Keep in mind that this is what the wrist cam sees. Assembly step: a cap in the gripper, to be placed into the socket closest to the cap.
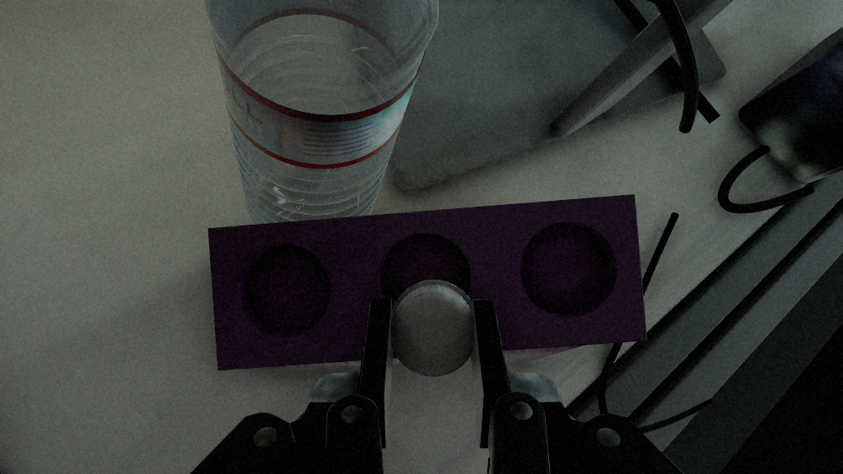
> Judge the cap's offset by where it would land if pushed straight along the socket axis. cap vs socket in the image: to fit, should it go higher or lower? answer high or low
high
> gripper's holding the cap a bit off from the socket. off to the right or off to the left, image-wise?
to the right
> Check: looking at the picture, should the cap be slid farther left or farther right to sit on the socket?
Farther left
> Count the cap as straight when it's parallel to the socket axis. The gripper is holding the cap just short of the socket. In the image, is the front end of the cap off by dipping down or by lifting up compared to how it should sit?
up
